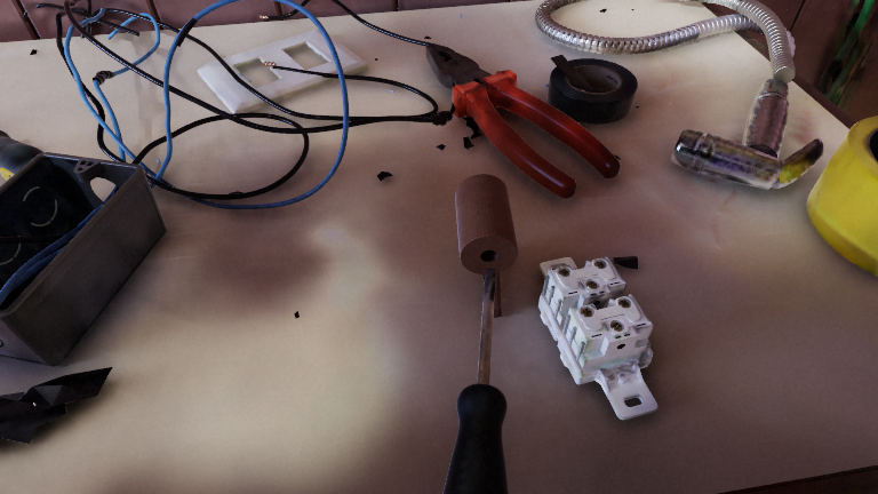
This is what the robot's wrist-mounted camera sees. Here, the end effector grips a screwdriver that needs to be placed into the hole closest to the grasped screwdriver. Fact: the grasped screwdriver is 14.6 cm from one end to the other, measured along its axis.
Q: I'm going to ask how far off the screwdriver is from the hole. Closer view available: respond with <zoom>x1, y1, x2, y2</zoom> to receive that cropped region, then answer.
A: <zoom>430, 220, 550, 340</zoom>
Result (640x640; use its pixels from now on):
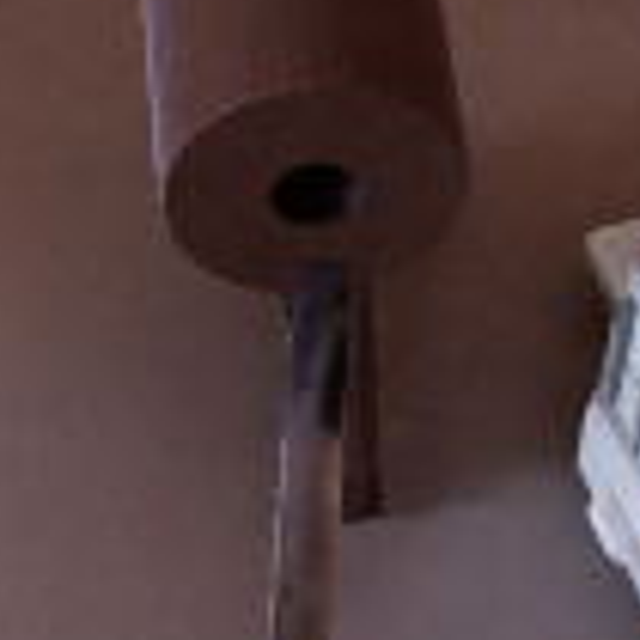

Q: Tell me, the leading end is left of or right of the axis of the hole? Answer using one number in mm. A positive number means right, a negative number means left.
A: 0.1

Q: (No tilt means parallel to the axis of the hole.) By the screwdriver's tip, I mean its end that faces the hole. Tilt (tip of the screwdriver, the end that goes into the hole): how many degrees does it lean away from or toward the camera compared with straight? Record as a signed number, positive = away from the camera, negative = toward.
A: 3°

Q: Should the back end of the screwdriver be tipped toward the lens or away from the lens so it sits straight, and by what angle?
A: Away from the lens, 3°

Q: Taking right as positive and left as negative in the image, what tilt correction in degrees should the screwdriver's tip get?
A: -8°

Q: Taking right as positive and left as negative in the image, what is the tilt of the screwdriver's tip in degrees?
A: 8°

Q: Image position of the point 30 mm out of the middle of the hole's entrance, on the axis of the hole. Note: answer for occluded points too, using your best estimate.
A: [351, 472]

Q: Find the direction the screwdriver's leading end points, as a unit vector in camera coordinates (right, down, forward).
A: [0.11, -0.69, 0.71]

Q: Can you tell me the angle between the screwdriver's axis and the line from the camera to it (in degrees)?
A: 46

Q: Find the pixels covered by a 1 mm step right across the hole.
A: 11.6

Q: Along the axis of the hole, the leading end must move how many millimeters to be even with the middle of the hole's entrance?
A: 8.2 mm

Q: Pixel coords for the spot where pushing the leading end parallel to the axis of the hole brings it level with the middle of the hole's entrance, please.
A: [316, 191]
